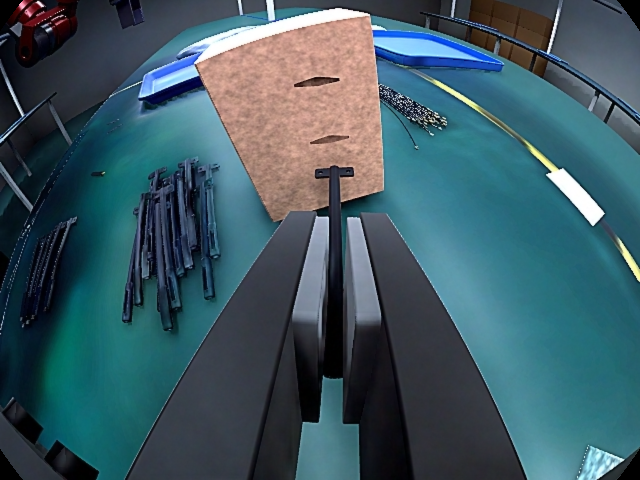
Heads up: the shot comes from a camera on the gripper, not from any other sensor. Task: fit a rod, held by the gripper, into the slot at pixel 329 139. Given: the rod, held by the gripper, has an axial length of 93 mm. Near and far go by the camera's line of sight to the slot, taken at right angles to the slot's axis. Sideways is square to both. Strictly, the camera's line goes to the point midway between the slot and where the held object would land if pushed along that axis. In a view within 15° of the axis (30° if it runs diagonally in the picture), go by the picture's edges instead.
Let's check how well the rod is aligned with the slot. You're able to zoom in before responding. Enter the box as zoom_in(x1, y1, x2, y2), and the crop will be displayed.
zoom_in(250, 100, 450, 300)
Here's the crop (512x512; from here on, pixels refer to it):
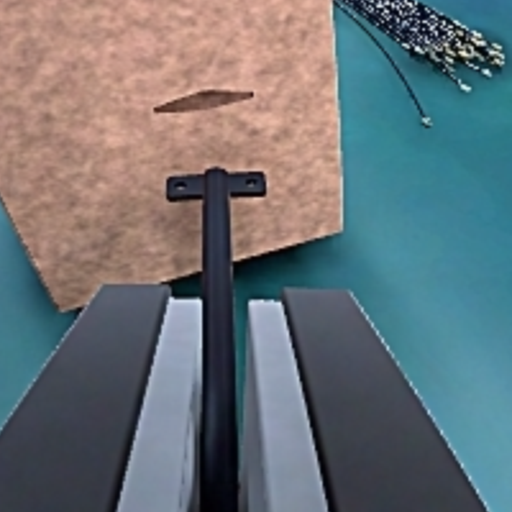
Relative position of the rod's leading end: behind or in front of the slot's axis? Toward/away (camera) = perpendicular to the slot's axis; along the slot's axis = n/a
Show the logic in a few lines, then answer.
Leading end at (215, 174), slot at (204, 100)
Gap along the axis ≈ 9.2 mm
Pushed straight in, it lands at (204, 147)
Its miss has a component of 42.9 px away from the viewer
Scale that way ≈ 4.23 px/mm
Offset = 42.9 / 4.23 = 10.1 mm
Answer: Behind
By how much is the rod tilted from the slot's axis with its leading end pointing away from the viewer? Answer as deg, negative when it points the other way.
12
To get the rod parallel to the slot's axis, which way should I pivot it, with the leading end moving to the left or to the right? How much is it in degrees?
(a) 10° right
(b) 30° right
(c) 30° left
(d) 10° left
d
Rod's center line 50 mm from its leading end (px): (218, 369)
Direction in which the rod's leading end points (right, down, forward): [0.03, -0.71, 0.70]
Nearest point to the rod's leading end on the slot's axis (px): (216, 126)
